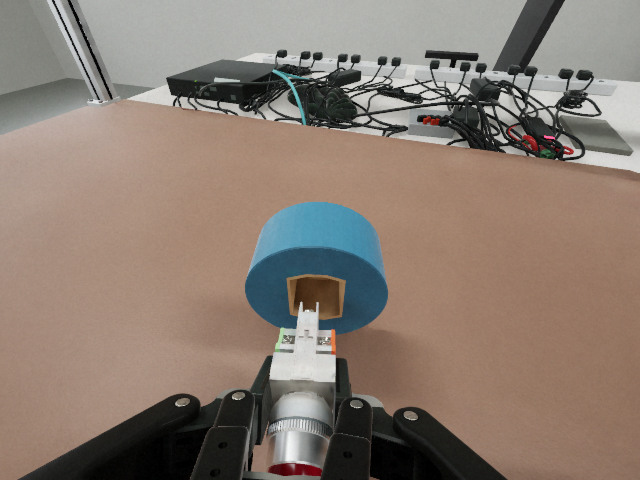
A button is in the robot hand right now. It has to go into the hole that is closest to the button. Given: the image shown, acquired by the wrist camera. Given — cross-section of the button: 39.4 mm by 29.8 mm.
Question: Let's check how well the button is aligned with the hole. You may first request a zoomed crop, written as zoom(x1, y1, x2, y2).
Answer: zoom(180, 120, 540, 480)
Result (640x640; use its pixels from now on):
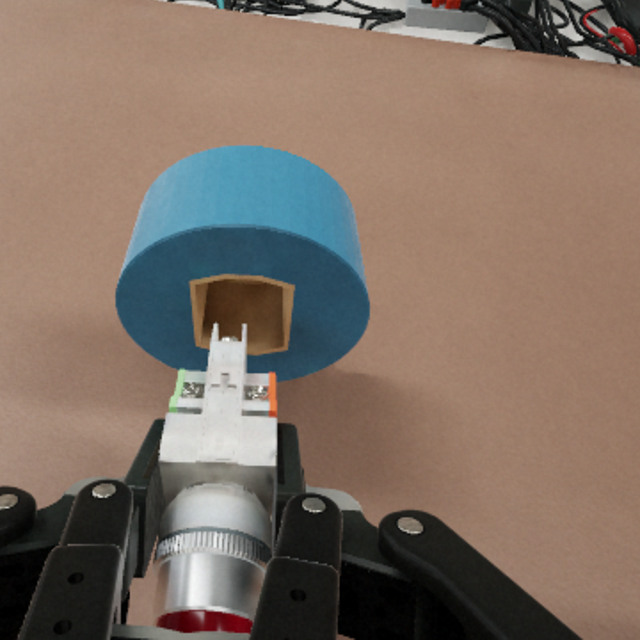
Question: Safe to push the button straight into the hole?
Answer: No. Tilt the button's back end 6° away from the camera, pivoting on its leading end. Move the button 2.8 mm right. Then guide it straight in.
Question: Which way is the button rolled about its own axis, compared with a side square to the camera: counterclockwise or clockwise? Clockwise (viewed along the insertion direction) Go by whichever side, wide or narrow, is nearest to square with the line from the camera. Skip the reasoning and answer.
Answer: counterclockwise
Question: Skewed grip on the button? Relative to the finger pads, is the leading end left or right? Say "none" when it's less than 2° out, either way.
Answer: none
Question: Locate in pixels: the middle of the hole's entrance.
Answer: [241, 317]
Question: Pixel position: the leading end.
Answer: [231, 355]
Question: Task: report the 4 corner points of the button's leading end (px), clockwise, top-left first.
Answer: [214, 321], [246, 322], [245, 386], [217, 385]
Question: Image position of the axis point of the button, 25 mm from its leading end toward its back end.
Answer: [225, 421]
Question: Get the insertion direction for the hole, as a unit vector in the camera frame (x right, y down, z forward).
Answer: [0.04, -0.66, 0.75]
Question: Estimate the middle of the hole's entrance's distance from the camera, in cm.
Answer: 19.7 cm
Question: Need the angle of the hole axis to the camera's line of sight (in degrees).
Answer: 53°
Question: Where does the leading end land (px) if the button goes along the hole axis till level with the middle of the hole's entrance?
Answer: [234, 316]
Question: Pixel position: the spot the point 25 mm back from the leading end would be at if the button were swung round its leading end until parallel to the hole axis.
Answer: [225, 425]
